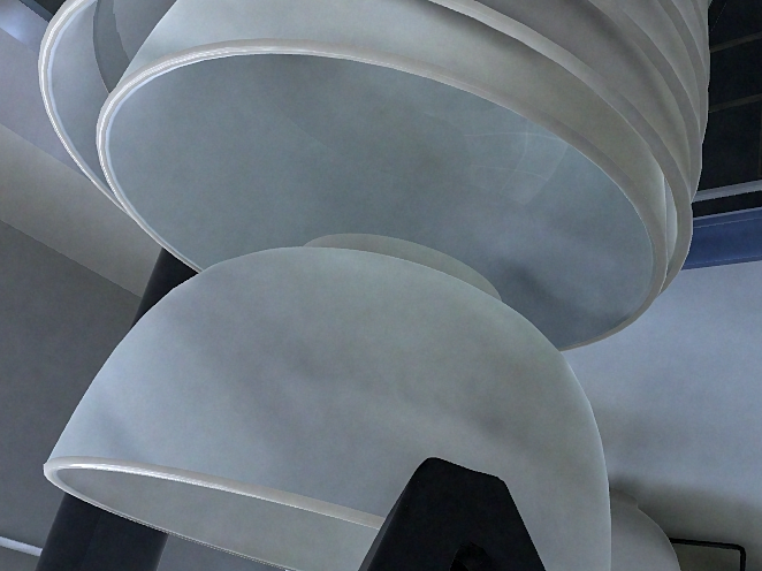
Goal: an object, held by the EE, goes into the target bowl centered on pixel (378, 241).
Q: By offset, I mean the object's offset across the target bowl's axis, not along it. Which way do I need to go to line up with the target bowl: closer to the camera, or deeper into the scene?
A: Closer to the camera.

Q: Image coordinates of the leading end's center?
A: (398, 289)

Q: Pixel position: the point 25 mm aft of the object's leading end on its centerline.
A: (371, 388)

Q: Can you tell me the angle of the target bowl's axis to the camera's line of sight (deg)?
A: 63°

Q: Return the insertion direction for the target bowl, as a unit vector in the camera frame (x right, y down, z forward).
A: [0.24, -0.90, 0.36]

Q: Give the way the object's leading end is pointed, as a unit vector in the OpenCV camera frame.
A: [0.24, -0.90, 0.37]

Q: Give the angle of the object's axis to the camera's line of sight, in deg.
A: 66°

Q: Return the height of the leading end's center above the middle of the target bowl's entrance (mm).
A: 1.5 mm

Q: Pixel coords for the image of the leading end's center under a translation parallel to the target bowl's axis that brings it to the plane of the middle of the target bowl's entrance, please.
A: (400, 283)

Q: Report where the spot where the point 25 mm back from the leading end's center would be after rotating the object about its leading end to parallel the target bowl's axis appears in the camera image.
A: (371, 389)

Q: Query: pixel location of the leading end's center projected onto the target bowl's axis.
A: (376, 246)
